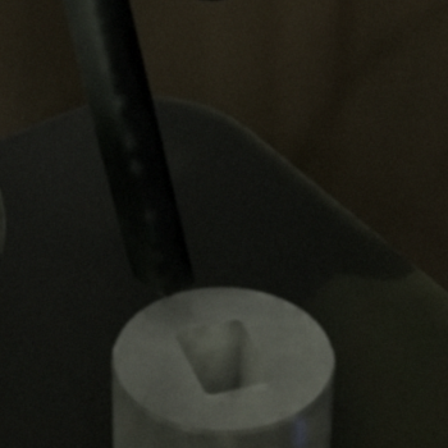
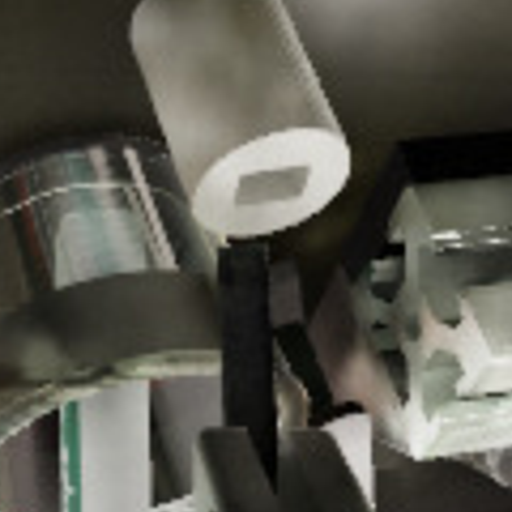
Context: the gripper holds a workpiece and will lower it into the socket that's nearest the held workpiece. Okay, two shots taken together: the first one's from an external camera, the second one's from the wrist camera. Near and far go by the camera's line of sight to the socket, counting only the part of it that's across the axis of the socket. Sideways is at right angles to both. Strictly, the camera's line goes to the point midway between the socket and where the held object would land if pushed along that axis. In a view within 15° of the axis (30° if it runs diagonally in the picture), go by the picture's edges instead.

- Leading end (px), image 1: [164, 281]
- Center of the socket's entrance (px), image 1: [223, 356]
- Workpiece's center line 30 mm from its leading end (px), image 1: [103, 34]
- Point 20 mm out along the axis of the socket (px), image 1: [225, 213]
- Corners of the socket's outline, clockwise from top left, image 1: [173, 333], [240, 318], [274, 380], [206, 396]
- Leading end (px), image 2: [242, 249]
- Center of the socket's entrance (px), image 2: [271, 186]
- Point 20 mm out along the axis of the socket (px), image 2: [315, 294]
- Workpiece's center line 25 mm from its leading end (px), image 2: [249, 406]
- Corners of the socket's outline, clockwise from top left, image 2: [239, 174], [312, 163], [301, 197], [231, 208]
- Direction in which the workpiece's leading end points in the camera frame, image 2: [0.03, -0.90, 0.44]
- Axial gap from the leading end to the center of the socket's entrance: 7 mm
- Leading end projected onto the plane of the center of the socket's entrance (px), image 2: [227, 212]
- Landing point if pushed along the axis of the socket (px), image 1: [164, 332]

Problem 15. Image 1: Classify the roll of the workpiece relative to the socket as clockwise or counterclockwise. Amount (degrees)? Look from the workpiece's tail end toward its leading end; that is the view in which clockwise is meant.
Counterclockwise, 14°

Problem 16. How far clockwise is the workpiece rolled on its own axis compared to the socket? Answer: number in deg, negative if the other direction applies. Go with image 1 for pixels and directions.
-14

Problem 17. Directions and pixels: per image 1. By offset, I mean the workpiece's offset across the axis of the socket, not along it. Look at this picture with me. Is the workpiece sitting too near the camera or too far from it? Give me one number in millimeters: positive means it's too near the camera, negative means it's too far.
-4 mm

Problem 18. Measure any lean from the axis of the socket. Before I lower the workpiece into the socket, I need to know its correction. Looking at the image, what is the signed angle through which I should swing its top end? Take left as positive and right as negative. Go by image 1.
-12°

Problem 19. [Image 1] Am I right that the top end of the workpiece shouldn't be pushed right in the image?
No

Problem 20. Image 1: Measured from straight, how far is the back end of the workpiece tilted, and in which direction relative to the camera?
10°, away from the camera

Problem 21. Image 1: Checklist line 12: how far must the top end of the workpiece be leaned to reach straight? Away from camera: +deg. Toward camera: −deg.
-10°
